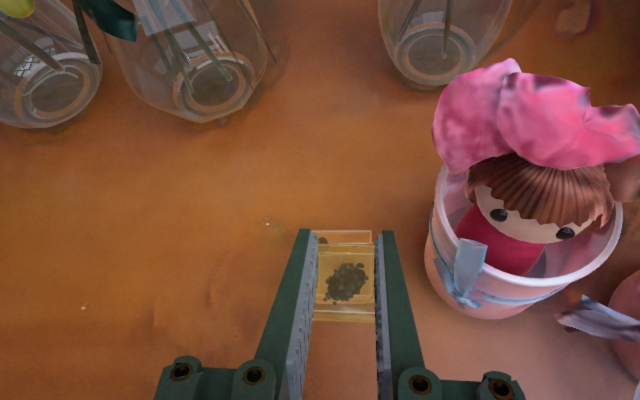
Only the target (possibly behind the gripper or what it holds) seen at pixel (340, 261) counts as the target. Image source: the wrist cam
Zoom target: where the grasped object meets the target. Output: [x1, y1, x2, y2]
[210, 180, 420, 390]
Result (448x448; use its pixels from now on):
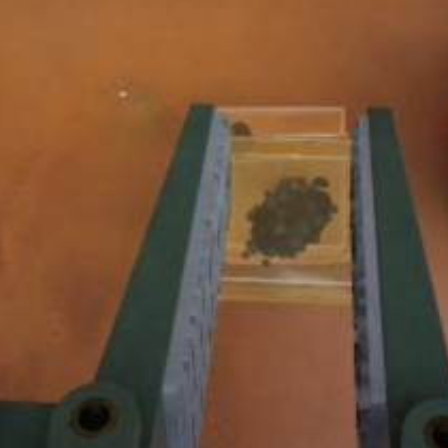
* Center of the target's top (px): (277, 174)
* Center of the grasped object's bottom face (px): (290, 226)
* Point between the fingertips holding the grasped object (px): (290, 162)
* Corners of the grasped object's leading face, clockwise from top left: (226, 153), (360, 157), (360, 306), (217, 300)
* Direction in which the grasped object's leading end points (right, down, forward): [0.08, 0.42, 0.90]
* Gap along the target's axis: 2.0 mm
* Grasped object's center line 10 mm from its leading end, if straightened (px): (286, 216)
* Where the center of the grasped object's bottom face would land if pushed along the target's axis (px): (291, 228)
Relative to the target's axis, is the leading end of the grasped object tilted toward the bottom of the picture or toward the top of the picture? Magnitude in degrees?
1° down
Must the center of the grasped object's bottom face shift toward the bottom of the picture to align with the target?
No
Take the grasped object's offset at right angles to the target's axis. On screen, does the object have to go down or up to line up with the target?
Up
